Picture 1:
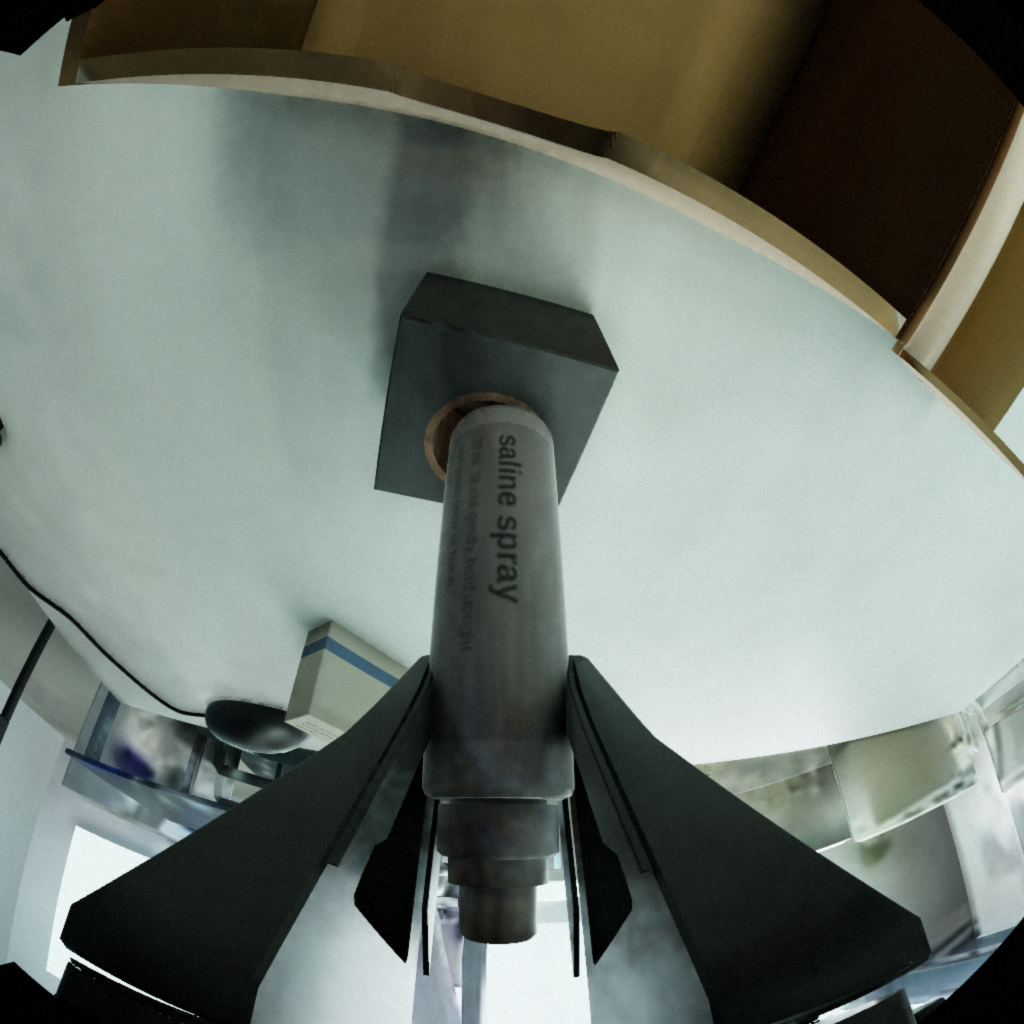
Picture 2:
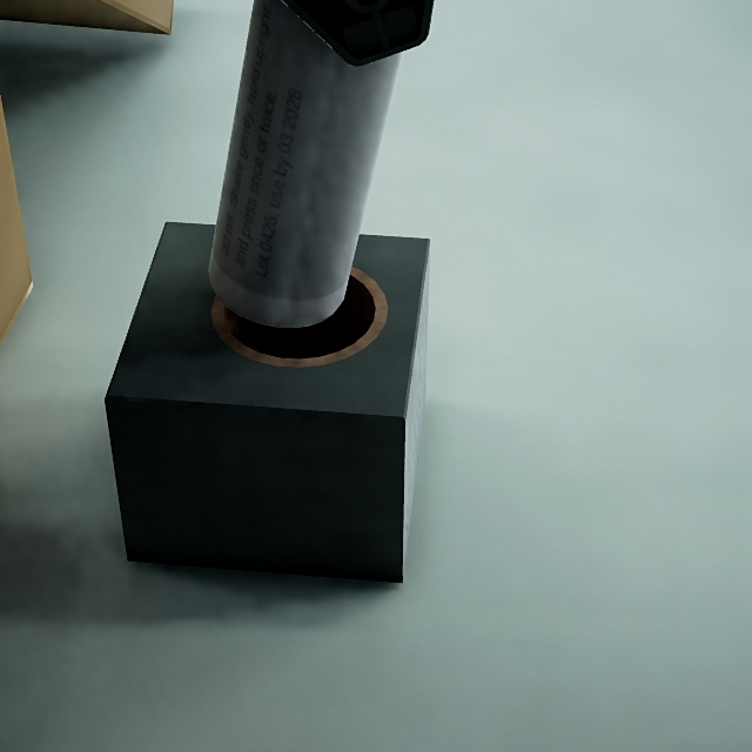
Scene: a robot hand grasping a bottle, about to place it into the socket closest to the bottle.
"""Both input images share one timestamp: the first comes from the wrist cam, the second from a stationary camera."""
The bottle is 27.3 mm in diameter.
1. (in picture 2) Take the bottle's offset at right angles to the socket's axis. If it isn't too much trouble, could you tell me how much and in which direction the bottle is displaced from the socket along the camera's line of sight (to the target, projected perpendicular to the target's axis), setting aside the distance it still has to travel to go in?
3.9 mm away from the camera
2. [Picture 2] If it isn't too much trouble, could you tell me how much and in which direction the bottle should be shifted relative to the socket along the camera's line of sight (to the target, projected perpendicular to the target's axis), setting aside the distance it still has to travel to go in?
3.9 mm toward the camera
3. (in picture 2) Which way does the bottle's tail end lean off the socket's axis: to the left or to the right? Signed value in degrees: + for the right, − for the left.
+11
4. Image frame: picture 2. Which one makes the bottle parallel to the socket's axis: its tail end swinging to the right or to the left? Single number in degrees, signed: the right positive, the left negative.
-11
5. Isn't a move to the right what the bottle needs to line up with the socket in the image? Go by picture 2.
Yes
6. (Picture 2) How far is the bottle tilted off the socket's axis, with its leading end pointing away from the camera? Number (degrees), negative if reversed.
-1
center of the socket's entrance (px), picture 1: (486, 447)
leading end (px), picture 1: (501, 439)
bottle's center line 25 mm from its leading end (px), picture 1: (500, 513)
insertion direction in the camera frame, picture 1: [-0.01, -0.66, 0.75]
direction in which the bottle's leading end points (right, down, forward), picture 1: [0.00, -0.80, 0.60]
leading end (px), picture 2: (275, 289)
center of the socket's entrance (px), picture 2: (299, 309)
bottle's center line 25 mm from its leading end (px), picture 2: (296, 185)
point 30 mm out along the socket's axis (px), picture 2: (295, 183)
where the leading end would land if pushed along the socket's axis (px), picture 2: (275, 298)
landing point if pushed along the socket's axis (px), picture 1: (501, 434)
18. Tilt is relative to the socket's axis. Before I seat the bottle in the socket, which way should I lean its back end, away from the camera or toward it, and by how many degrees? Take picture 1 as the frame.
Toward the camera, by 11 degrees.
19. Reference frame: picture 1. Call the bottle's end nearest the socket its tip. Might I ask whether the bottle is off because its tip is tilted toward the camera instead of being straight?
Yes
